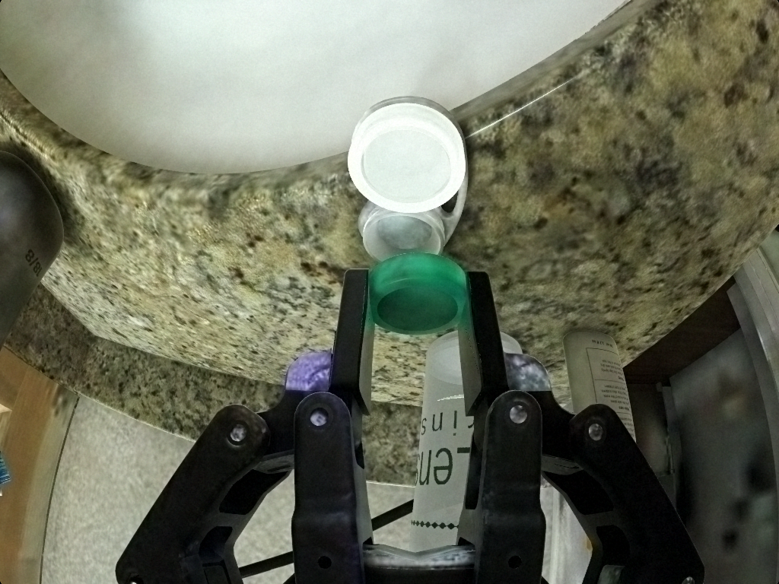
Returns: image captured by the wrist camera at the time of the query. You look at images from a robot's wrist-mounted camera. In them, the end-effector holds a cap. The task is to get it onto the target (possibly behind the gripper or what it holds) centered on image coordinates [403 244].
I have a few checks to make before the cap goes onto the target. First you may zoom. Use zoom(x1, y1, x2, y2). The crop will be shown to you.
zoom(340, 170, 540, 370)
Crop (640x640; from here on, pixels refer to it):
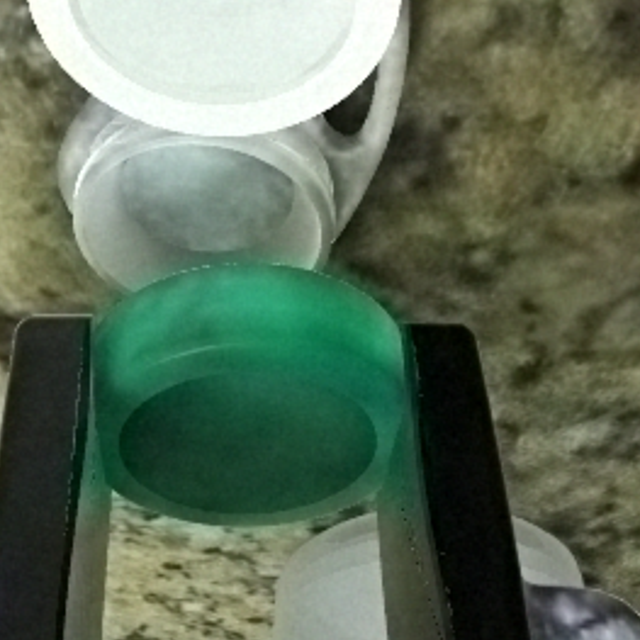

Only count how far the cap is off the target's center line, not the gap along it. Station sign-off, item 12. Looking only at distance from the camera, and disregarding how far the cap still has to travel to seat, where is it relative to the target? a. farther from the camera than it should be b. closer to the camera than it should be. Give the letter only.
a

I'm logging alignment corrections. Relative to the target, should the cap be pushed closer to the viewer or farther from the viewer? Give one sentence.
It should be pushed closer to the viewer.

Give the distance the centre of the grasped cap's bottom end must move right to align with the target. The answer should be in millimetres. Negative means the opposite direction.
-5.7

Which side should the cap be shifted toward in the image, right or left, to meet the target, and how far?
Left, 5.7 mm

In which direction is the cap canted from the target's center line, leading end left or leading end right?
left
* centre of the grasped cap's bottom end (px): (246, 370)
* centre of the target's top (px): (201, 236)
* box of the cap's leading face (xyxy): [85, 260, 406, 457]
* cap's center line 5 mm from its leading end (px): (247, 413)
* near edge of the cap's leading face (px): (260, 260)
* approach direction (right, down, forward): [0.11, -0.81, 0.58]
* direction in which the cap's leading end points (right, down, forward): [0.03, -0.80, 0.59]
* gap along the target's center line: 14.4 mm
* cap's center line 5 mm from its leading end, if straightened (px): (242, 413)
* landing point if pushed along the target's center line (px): (254, 260)
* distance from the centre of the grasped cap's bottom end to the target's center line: 6.3 mm
